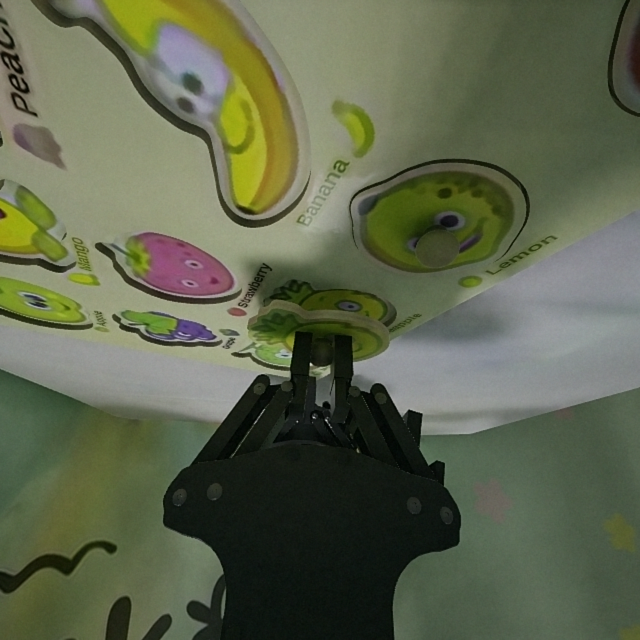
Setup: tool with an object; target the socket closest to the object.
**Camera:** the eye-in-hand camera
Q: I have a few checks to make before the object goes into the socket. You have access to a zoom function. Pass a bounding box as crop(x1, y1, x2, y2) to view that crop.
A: crop(170, 200, 440, 470)
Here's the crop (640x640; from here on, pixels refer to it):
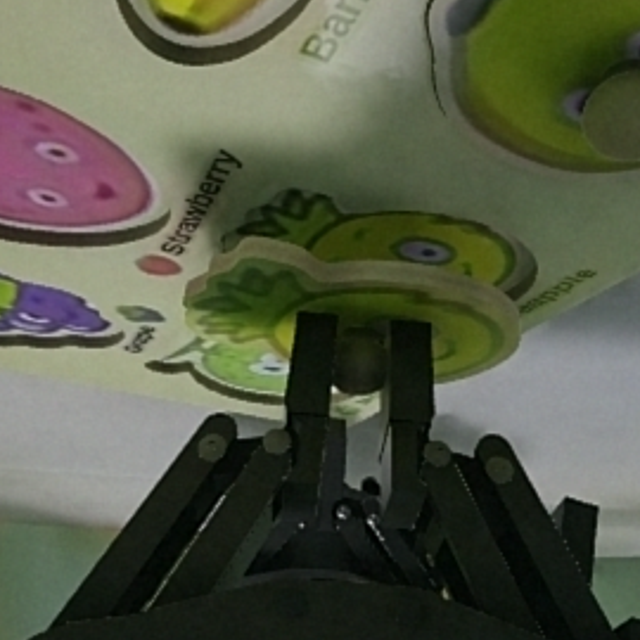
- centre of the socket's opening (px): (380, 269)
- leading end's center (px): (353, 314)
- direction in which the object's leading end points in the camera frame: [0.06, -0.89, 0.46]
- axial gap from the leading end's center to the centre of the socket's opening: 13 mm
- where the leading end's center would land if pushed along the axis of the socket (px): (357, 255)
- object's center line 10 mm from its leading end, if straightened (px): (350, 363)
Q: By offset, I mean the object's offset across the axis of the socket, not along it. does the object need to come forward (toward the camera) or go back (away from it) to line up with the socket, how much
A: back, 6 mm
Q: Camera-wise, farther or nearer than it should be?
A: Nearer
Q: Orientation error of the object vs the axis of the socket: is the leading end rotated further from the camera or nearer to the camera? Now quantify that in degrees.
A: further, 1 degree
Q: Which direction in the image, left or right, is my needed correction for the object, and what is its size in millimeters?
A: Right, 5 mm
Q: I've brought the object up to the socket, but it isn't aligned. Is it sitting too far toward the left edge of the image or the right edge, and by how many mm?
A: The left edge, 5 mm
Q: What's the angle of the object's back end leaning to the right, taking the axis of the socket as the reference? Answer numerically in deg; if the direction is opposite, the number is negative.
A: -1
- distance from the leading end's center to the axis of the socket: 7 mm
